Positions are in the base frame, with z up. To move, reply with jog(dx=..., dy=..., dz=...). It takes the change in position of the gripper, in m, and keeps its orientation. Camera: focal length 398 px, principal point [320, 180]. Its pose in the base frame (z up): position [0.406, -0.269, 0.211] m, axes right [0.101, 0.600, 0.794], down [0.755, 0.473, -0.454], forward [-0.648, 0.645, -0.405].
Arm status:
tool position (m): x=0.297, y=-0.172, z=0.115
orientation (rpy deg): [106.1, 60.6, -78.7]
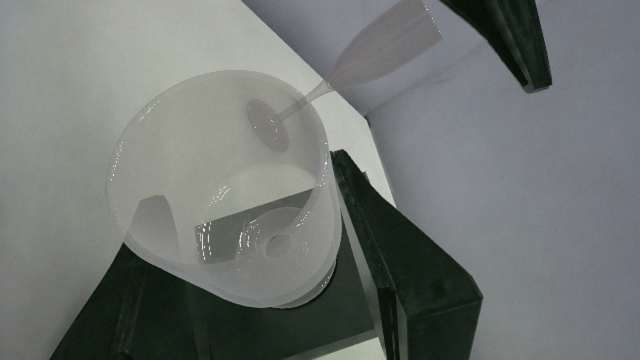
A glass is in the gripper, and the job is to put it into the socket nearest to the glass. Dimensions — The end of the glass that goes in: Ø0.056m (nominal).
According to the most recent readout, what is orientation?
[106.1, 60.6, -78.7]
